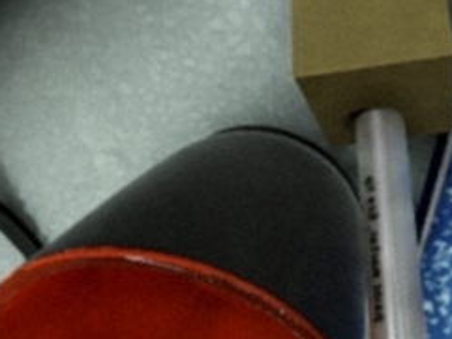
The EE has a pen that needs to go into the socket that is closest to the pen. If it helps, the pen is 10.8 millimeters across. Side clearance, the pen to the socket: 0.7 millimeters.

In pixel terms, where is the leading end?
[379, 118]
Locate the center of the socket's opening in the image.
[369, 121]
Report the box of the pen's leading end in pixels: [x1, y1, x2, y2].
[355, 105, 403, 129]
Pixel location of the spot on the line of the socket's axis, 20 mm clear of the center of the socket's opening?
[375, 200]
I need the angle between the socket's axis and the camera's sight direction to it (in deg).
60.3
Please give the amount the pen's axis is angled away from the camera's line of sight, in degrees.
60.1
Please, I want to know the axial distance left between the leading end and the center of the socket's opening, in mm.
2.5
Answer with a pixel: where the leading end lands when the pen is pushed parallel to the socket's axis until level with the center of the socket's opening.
[378, 108]
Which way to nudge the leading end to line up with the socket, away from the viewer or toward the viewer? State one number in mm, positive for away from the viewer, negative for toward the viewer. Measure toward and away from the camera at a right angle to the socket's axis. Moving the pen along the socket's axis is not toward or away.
5.5
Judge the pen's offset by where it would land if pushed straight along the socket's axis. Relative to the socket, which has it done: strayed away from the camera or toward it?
toward
